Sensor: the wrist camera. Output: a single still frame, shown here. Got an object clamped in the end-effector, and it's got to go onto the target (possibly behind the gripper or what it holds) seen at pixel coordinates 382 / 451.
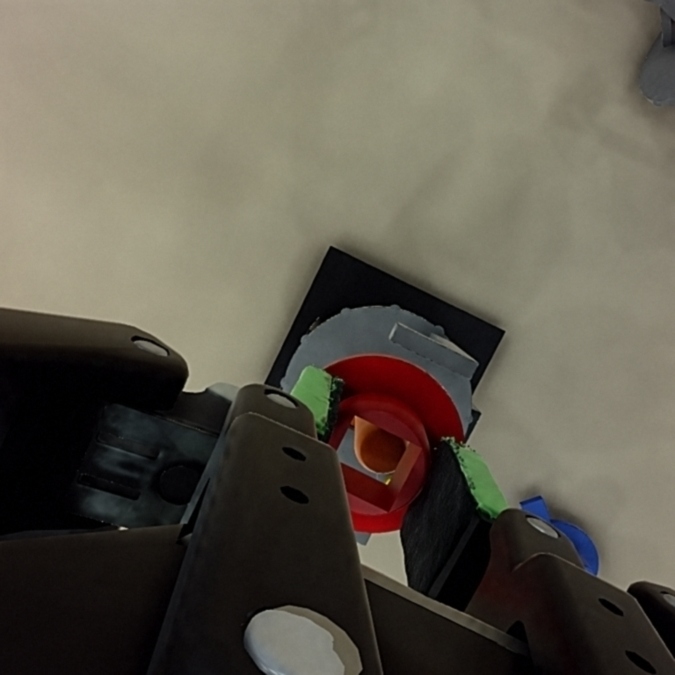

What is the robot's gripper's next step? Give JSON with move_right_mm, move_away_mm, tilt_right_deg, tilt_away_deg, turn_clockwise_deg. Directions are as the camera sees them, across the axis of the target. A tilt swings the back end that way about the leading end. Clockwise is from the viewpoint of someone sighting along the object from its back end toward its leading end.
{"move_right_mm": 2.1, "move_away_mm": 6.1, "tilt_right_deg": 2, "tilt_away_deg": -1, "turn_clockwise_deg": 0}
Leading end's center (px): [372, 441]
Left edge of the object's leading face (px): [284, 449]
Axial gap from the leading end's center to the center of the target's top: 11 mm
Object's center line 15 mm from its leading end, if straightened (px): [374, 461]
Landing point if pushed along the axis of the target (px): [371, 428]
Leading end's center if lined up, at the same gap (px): [384, 466]
